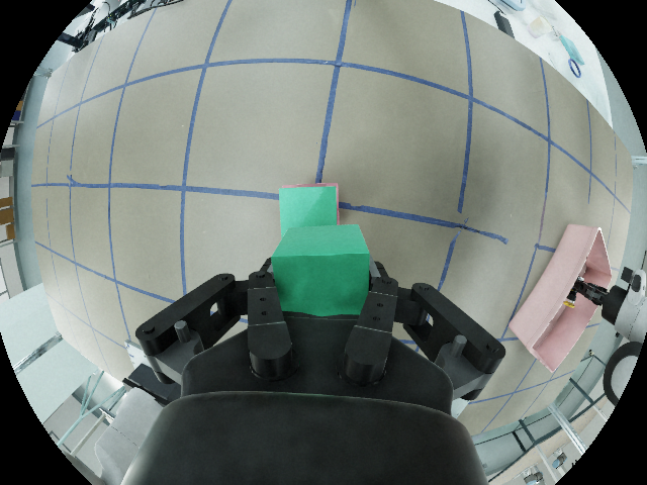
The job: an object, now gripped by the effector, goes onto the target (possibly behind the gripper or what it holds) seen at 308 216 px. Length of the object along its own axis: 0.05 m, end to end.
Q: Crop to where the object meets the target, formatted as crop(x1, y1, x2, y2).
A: crop(250, 170, 420, 340)
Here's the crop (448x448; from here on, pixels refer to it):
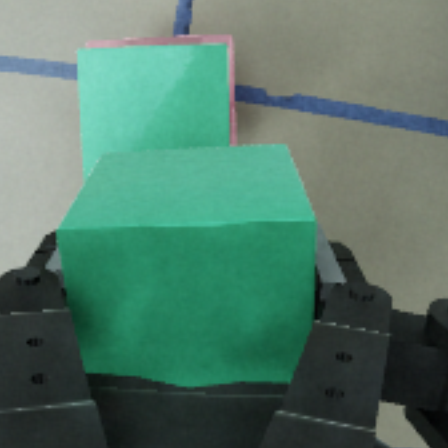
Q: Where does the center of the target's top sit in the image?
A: (153, 124)
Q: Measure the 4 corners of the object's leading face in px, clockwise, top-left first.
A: (100, 152), (286, 142), (287, 300), (120, 306)
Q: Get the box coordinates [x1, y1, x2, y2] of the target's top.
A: [75, 42, 231, 203]
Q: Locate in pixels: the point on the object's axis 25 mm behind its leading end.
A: (195, 273)
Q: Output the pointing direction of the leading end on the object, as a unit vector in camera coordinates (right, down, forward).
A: [0.03, -0.35, 0.94]
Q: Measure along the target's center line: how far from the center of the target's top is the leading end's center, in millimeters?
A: Unclear from nearly end-on: probably 14 to 34 mm. A side view would help.
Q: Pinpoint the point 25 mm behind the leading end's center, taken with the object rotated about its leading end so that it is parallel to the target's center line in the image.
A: (195, 260)
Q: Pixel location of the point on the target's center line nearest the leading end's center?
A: (142, 138)
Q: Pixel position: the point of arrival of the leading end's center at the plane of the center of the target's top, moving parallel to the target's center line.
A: (201, 202)
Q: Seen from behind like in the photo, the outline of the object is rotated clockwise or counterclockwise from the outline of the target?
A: counterclockwise
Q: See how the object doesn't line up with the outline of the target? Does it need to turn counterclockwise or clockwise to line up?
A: clockwise
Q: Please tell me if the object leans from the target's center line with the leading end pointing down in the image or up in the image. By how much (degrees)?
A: 7.2 degrees up
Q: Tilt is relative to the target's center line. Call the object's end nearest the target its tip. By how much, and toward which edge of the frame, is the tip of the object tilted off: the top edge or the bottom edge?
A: 7.2° toward the top edge
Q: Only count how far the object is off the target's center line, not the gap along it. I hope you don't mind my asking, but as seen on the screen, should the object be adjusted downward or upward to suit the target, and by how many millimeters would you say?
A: Upward, 25 mm
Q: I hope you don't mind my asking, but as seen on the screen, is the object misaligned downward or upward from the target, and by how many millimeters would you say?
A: Downward, 25 mm
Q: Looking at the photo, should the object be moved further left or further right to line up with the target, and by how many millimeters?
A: Further left, 15 mm
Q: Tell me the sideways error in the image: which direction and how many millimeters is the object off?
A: Right, 15 mm
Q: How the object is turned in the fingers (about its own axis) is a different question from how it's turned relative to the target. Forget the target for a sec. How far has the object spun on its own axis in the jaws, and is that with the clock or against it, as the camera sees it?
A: 5.8 degrees against the clock
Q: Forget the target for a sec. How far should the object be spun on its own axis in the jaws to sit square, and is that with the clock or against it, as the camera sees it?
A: 5.8 degrees with the clock
